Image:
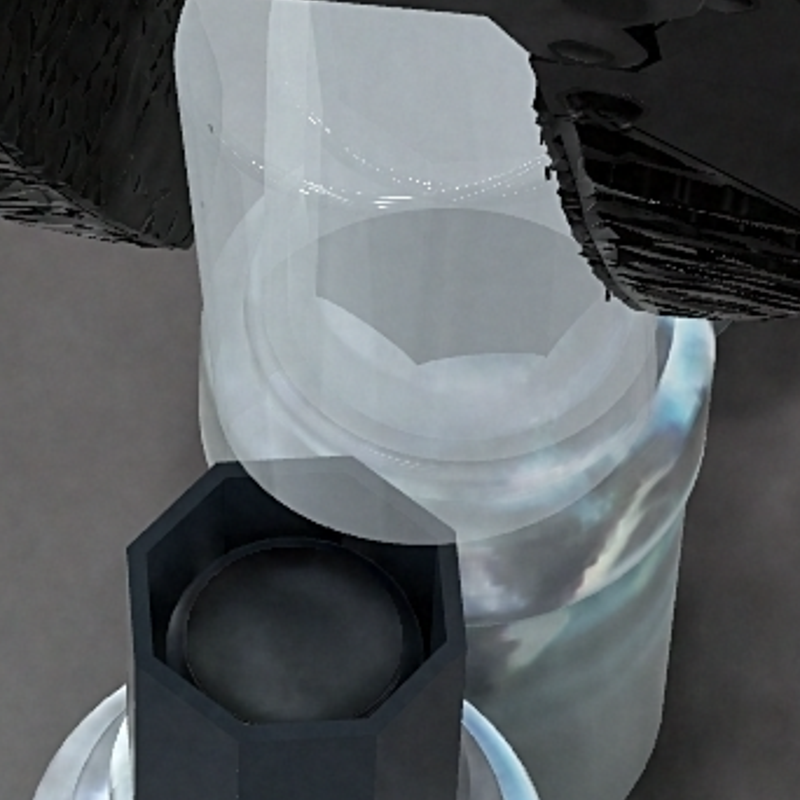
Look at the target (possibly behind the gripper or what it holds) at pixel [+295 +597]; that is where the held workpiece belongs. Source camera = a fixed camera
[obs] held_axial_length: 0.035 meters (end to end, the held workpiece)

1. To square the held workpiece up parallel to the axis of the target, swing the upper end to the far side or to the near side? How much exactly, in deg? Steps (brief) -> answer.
Lower end at (435, 373)
30 mm back along its center line: (409, 84)
If it were straight, that would be at (450, 122)
The difference has a component of 39.5 px to the far side
At about 12.01 px/mm, that's 39.5 / 12.01 = 3.3 mm
Its upper end leans asin(3.3 / 30) = 6° that way, so its lower end points to the near side
Answer: near side, 6°
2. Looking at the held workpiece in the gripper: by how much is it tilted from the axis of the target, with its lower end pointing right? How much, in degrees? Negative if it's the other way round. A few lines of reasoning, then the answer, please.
Lower end at (435, 373)
30 mm back along its center line: (409, 84)
If it were straight, that would be at (450, 122)
The difference has a component of 41.7 px left
At about 14.85 px/mm, that's 41.7 / 14.85 = 2.8 mm
Its upper end leans asin(2.8 / 30) = 5° that way, so its lower end points right
Answer: 5
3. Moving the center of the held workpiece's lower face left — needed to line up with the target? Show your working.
Lower end at (435, 373), target at (295, 597)
Gap along the axis ≈ 19.3 mm
Pushed straight on, it lands at (426, 522)
Its miss has a component of 126.9 px right
Scale that way ≈ 13.77 px/mm
Offset = 126.9 / 13.77 = 9.2 mm
Answer: yes
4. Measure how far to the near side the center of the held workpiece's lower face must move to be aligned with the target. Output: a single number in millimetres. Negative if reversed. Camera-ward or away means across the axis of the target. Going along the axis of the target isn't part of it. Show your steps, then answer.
Lower end at (435, 373), target at (295, 597)
Gap along the axis ≈ 19.3 mm
Pushed straight on, it lands at (426, 522)
Its miss has a component of 80.9 px to the far side
Scale that way ≈ 11.59 px/mm
Offset = 80.9 / 11.59 = 7.0 mm
Answer: 7.0
